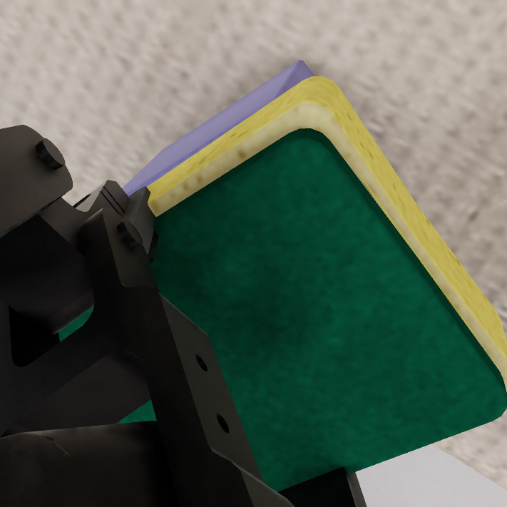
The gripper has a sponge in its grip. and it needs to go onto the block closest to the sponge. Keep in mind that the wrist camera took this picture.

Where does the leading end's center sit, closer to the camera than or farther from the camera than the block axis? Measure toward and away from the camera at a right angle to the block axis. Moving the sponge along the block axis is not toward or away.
Closer

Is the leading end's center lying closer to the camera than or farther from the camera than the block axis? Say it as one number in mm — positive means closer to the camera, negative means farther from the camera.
4

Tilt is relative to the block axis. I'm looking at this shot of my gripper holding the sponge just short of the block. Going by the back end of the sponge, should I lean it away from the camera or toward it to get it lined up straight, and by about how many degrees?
Toward the camera, 4.4°

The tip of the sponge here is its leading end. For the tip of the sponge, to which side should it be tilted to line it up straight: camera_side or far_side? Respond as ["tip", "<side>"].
["tip", "far_side"]

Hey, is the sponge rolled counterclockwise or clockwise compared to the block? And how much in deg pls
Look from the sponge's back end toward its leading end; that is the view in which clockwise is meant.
0.6° counterclockwise

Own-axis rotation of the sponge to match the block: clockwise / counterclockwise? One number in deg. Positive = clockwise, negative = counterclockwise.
0.6
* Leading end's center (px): [234, 300]
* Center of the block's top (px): [250, 253]
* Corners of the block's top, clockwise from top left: [90, 217], [283, 88], [423, 292], [221, 393]
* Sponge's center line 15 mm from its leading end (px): [221, 336]
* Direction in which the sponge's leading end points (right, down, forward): [0.22, -0.37, 0.90]
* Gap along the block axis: 37 mm
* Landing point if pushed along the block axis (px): [257, 241]
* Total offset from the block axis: 4 mm
